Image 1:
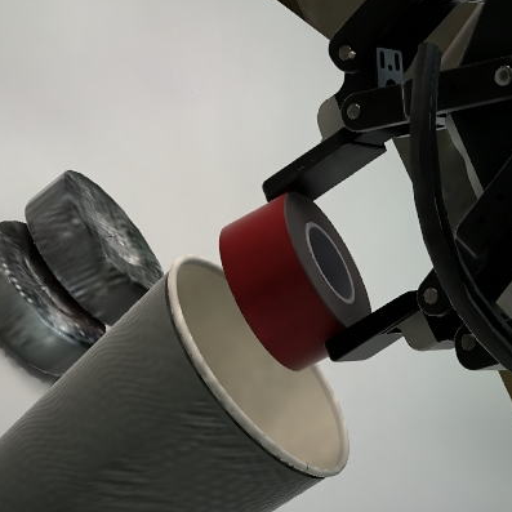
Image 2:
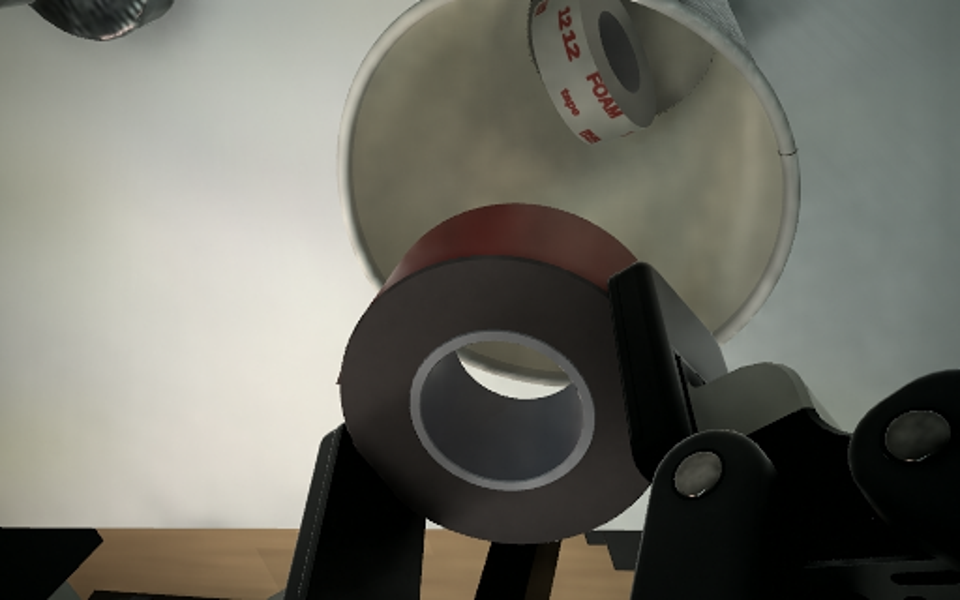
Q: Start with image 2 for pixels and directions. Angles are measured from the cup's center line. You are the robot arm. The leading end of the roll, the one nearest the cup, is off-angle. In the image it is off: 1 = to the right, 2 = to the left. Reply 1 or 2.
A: 2
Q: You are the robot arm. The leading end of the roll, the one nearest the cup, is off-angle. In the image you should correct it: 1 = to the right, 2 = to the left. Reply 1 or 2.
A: 1
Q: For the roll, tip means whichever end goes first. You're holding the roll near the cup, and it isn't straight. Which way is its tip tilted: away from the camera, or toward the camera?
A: away
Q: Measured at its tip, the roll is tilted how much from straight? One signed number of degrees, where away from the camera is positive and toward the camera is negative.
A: +10°
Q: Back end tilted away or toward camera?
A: toward
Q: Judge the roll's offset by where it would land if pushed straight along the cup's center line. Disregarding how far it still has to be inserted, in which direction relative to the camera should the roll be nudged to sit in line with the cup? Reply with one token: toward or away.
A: toward
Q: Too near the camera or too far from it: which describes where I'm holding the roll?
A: Too far from it.
